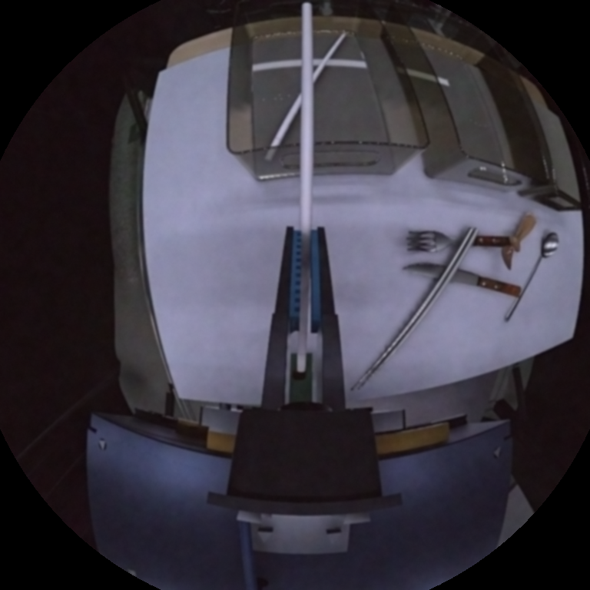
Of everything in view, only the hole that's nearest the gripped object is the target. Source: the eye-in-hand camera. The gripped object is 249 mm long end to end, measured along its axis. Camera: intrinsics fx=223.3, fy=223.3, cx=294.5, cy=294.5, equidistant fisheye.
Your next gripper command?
Swing the gripped object's tail end 4° to the left and 3° further from the camera, pivoting on its leading end. Move the gripped object 2.2 mm to the left and 4.3 mm nearer to the camera. Then slide it straight in.
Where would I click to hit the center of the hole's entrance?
(299, 374)
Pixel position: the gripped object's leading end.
(301, 369)
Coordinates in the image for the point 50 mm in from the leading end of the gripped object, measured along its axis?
(302, 331)
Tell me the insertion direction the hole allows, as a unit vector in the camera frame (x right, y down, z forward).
[0.08, 0.81, 0.58]
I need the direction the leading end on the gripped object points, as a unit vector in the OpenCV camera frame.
[0.00, 0.79, 0.62]
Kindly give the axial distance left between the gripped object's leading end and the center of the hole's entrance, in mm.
1.6 mm
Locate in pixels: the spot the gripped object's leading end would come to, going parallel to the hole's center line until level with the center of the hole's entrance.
(301, 370)
